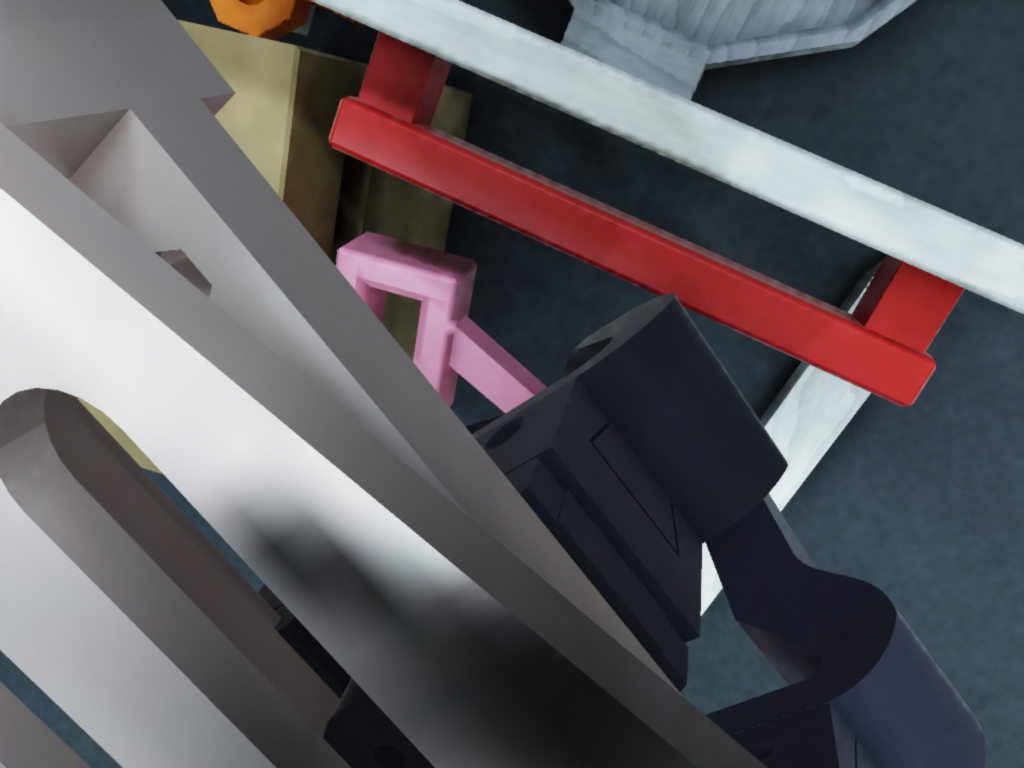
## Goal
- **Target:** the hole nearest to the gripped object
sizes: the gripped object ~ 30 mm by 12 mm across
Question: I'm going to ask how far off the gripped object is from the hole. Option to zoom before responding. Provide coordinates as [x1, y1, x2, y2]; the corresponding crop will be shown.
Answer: [240, 100, 760, 620]
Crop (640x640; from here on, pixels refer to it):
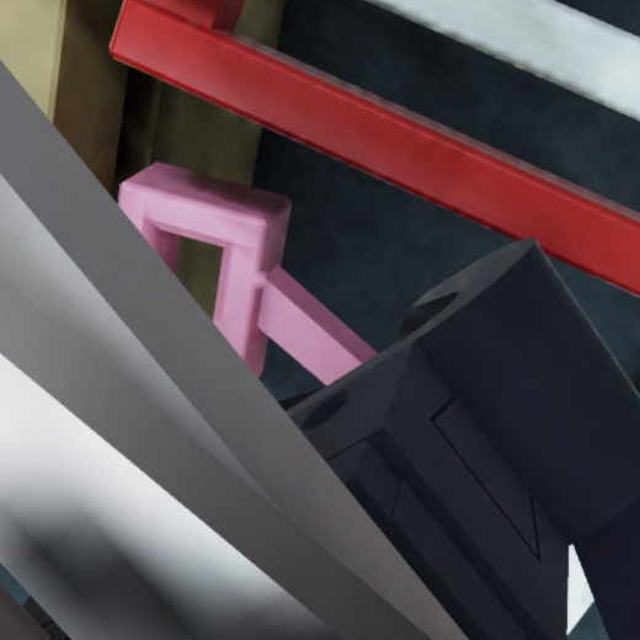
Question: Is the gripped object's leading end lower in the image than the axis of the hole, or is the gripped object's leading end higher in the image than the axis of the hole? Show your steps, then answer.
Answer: Leading end at (126, 264), hole at (133, 163)
Gap along the axis ≈ 4.4 mm
Pushed straight in, it lands at (99, 257)
Its miss has a component of 99.1 px down in the image
Scale that way ≈ 6.66 px/mm
Offset = 99.1 / 6.66 = 14.9 mm
So: Lower
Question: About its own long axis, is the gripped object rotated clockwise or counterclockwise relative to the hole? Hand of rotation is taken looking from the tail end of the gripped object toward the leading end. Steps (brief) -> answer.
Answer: Across its leading end, its midline runs from (118, 351) to (135, 168)
Matched to the hole, that would run from (111, 357) to (142, 165)
So it's rolled about 9° counterclockwise
So: Counterclockwise
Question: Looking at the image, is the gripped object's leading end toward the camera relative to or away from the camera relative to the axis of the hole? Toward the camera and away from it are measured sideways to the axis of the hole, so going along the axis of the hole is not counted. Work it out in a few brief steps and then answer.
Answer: Leading end at (126, 264), hole at (133, 163)
Gap along the axis ≈ 4.4 mm
Pushed straight in, it lands at (99, 257)
Its miss has a component of 10.9 px toward the camera
Scale that way ≈ 2.66 px/mm
Offset = 10.9 / 2.66 = 4.1 mm
So: Toward
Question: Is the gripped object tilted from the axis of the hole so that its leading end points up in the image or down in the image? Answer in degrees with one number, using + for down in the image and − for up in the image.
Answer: -1
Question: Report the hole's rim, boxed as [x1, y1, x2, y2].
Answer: [101, 59, 165, 268]
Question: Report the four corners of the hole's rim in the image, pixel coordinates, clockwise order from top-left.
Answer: (129, 59), (165, 60), (136, 253), (101, 268)
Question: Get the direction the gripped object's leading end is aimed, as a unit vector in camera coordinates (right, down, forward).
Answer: [-0.95, -0.28, 0.14]
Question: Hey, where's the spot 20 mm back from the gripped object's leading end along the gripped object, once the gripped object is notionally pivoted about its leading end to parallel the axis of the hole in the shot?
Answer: (253, 298)
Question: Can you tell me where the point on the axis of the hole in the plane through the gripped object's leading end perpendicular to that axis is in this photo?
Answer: (160, 170)
